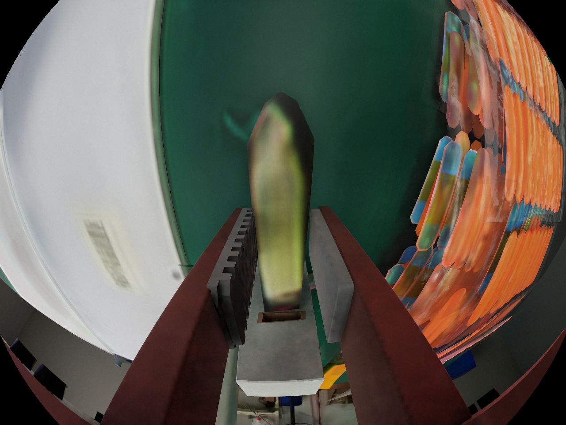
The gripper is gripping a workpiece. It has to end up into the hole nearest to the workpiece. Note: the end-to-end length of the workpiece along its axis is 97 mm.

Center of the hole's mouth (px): [281, 317]
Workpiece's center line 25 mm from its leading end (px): [281, 276]
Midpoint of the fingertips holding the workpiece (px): [282, 232]
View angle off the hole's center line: 32 degrees

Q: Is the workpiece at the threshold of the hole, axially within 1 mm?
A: Yes
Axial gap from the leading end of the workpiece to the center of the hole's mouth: 0.6 mm
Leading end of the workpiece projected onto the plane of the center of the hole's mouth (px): [282, 308]

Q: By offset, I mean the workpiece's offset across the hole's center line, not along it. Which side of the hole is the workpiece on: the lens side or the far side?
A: the far side

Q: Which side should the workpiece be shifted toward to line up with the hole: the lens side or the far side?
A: the lens side

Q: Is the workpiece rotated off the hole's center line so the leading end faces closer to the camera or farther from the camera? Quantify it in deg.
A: 1 degree farther

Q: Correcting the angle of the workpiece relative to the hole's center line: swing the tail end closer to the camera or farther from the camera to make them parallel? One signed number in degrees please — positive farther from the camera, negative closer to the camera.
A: 1
